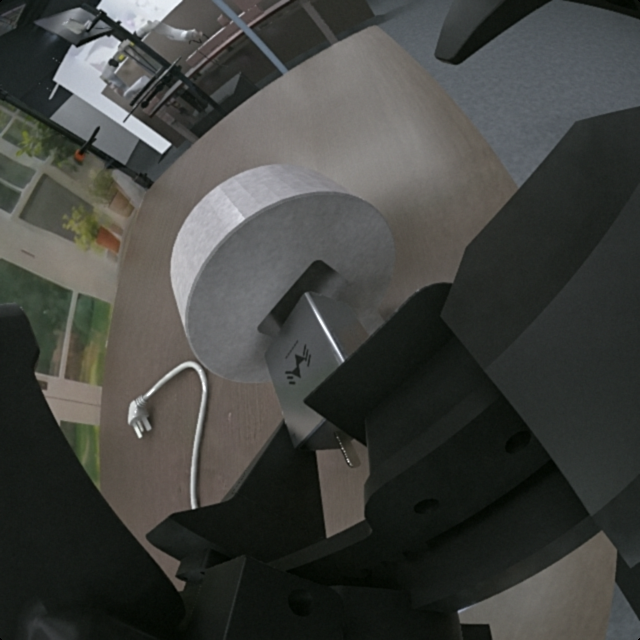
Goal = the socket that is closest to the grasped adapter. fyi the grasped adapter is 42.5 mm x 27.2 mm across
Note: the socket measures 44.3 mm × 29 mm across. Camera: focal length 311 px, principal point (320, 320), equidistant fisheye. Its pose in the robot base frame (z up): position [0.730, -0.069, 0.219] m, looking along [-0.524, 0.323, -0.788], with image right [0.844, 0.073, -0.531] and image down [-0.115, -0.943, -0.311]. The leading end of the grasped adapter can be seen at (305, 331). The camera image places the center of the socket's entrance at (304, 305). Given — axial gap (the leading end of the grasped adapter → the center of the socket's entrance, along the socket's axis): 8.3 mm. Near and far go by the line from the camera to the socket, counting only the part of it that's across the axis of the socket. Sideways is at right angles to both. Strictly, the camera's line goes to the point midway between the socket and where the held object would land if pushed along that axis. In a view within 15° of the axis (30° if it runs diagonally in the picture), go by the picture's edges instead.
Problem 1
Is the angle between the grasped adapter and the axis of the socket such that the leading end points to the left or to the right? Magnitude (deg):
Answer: Right, 7°
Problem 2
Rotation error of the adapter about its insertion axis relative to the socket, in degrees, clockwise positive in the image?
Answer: -13
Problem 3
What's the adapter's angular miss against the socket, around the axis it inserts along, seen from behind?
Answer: 13 degrees counterclockwise
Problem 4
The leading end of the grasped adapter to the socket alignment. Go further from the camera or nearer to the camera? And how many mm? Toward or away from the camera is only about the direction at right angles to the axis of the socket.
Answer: Nearer, 7 mm
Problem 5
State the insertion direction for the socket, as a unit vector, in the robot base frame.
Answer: [-0.65, 0.76, 0.00]
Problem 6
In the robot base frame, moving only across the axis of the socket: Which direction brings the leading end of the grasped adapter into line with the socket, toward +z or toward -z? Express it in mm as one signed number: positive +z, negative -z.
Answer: 5
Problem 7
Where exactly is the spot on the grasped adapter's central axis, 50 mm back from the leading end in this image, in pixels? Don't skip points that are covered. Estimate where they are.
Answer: (347, 418)
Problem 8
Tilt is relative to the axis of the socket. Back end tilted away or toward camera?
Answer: toward
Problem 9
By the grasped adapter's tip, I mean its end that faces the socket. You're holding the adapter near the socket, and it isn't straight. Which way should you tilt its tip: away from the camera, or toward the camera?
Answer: toward
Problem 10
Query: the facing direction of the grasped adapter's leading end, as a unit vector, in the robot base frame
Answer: [-0.58, 0.79, -0.18]
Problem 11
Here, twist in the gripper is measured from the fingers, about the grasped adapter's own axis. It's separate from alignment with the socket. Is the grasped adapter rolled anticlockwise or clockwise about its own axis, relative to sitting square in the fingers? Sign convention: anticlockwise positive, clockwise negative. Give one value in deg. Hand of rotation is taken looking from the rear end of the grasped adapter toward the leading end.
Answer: 10
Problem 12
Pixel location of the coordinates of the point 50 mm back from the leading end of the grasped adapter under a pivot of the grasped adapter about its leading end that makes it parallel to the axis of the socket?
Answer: (366, 414)
